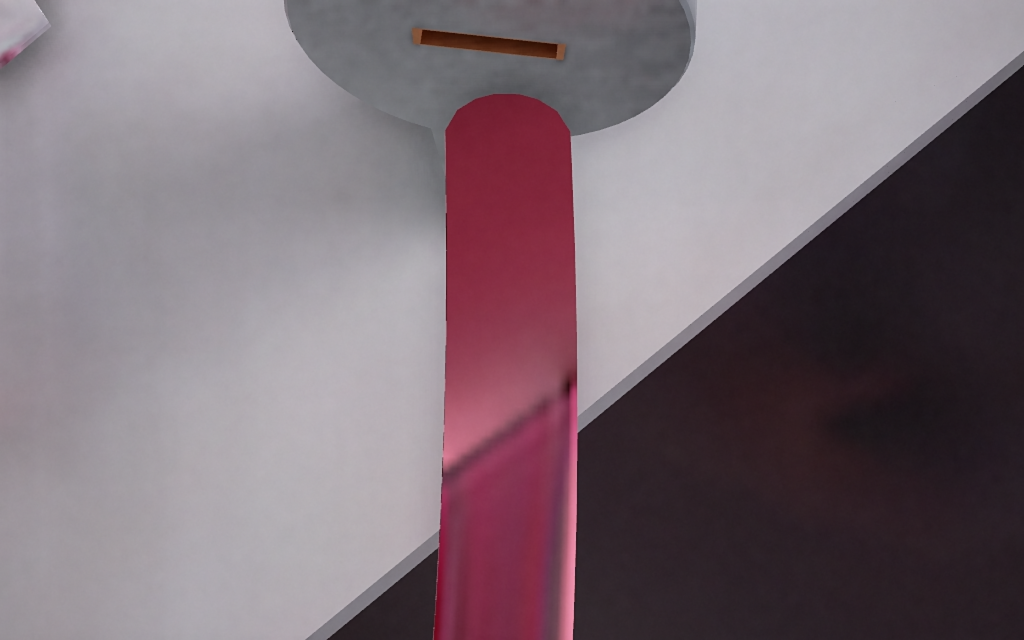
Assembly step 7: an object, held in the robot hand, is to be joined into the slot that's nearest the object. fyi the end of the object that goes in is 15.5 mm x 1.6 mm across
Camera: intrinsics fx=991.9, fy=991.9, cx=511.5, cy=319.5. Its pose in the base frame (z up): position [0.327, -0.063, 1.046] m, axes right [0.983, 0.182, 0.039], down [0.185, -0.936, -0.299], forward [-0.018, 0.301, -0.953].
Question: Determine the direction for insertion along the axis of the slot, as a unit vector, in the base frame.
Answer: [-0.09, 1.00, 0.00]

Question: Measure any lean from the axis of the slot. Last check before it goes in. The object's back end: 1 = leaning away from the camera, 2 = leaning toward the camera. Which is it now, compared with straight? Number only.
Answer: 1

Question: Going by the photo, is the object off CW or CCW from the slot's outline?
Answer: It's off 4.6° CW.

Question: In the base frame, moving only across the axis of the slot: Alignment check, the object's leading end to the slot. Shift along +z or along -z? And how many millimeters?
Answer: -z, 0.2 mm

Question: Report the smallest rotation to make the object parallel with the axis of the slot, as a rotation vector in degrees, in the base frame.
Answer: [-6, 0, -4]

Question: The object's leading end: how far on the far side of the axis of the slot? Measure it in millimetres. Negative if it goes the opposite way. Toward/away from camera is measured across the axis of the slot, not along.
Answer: -0.3

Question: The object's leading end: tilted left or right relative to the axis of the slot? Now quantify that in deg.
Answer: Left, 3.9°

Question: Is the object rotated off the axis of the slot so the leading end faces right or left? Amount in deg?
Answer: Left, 3.9°

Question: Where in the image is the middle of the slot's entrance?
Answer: (488, 44)

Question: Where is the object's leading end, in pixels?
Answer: (511, 96)

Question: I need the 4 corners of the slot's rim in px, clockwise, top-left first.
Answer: (419, 29), (558, 44), (556, 58), (420, 43)

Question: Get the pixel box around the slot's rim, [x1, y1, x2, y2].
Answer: [419, 29, 558, 58]

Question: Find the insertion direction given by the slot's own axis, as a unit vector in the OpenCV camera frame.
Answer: [0.09, -0.95, 0.30]

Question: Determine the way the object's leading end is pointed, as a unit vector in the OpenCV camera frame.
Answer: [0.03, -0.98, 0.21]

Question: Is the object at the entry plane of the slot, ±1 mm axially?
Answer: No

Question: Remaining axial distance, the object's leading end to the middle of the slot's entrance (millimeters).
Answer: 7.1 mm

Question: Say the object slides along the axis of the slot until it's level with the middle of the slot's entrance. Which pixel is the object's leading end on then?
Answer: (516, 45)

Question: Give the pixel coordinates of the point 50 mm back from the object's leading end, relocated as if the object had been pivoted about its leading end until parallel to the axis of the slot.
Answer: (466, 512)
